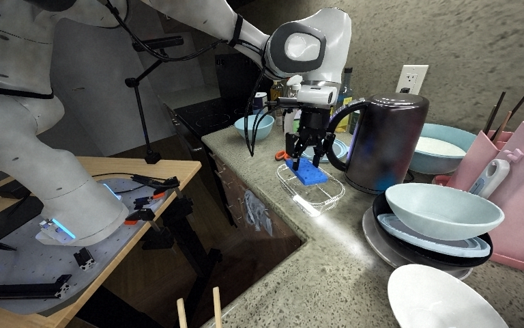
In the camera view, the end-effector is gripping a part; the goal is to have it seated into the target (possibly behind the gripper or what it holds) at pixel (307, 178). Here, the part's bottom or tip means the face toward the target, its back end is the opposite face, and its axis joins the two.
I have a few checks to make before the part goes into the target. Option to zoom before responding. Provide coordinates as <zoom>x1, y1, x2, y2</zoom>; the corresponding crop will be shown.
<zoom>240, 140, 370, 270</zoom>
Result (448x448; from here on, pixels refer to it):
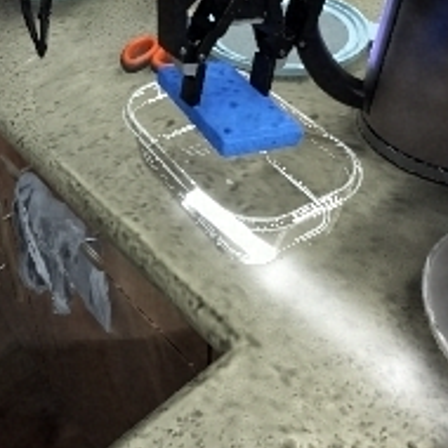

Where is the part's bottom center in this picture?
(222, 111)

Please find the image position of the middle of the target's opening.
(231, 131)

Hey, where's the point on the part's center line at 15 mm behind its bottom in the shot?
(226, 95)

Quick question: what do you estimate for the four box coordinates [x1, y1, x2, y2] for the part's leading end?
[153, 73, 302, 159]

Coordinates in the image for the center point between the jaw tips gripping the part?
(222, 106)

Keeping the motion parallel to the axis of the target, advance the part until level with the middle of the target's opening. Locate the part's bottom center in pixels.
(222, 120)

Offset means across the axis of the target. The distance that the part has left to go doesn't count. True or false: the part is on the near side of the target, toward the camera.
False

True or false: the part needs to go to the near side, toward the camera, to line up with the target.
True

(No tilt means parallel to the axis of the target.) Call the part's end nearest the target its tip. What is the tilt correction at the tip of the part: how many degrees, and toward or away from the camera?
6° away from the camera

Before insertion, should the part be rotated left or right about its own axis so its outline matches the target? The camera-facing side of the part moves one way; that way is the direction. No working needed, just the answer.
right

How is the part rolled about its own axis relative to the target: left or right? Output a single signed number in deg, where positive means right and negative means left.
-5

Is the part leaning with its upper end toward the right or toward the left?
Its upper end is leaning toward the right.

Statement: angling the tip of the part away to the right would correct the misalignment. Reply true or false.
true

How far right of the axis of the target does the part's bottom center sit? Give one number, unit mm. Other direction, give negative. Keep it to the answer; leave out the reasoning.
-8

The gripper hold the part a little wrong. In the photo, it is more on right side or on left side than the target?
Left side
